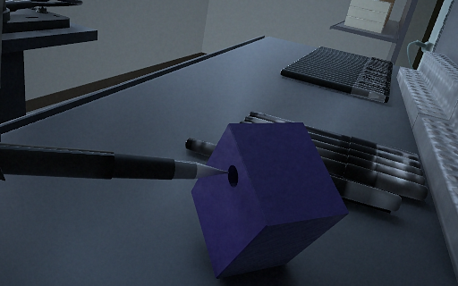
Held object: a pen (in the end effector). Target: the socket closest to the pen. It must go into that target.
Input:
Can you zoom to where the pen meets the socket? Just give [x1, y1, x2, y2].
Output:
[160, 120, 270, 230]
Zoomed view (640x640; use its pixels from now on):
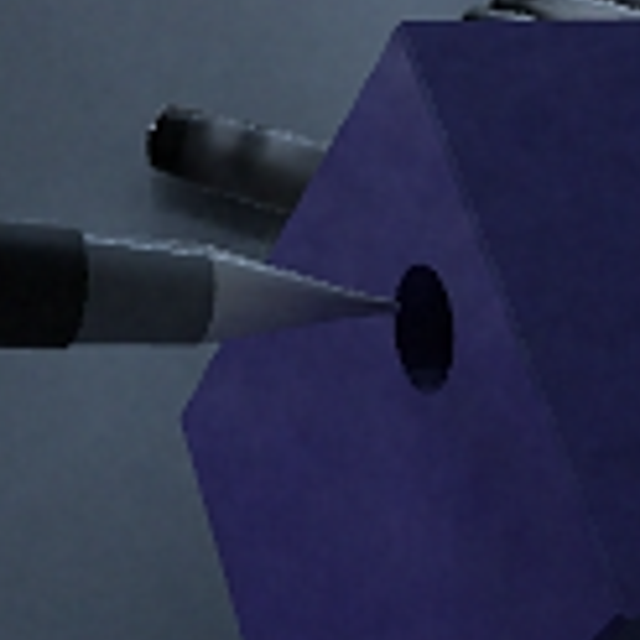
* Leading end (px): x=398, y=307
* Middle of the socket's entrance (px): x=423, y=328
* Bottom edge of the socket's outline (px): x=428, y=395
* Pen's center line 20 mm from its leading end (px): x=125, y=290
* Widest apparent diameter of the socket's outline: 131 px
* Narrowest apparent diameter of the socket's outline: 60 px
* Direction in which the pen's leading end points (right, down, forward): [0.89, 0.09, 0.44]
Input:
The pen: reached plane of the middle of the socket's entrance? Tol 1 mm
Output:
Yes
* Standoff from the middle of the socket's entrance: 0.3 mm
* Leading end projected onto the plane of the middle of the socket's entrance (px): x=402, y=307
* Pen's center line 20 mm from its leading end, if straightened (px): x=126, y=329
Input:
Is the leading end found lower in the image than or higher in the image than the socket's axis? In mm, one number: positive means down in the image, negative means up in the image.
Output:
-1.6
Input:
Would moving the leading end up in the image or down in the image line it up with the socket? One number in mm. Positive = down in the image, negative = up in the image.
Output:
1.6
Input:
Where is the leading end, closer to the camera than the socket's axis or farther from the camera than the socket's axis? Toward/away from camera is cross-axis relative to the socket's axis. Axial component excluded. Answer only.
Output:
Farther
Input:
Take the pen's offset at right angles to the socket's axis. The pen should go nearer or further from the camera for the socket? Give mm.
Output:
Nearer, 2.9 mm.
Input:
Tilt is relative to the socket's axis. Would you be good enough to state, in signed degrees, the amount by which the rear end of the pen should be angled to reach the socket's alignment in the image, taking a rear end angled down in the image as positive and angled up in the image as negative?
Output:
+7°
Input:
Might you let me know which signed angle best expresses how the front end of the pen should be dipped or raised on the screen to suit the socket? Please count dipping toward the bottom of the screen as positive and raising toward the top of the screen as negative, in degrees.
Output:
-7°
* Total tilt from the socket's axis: 7°
